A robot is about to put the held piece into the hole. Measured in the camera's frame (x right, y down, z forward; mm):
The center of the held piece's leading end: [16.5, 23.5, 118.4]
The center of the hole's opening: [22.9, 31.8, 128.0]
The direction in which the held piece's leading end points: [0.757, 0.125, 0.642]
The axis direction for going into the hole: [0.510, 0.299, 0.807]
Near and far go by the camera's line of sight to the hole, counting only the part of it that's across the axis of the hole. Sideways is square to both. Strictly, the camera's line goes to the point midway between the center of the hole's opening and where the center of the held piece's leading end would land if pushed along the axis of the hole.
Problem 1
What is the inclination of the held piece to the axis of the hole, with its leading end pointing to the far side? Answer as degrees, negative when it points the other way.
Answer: -16
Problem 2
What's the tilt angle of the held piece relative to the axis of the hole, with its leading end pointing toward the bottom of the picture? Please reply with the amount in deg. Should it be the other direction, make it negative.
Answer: -12
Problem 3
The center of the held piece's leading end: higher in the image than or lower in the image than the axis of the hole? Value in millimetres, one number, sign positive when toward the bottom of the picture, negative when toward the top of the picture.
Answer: -4.4
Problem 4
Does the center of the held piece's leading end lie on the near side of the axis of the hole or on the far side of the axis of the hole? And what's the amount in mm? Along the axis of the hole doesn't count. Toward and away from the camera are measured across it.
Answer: 1.0 mm to the far side
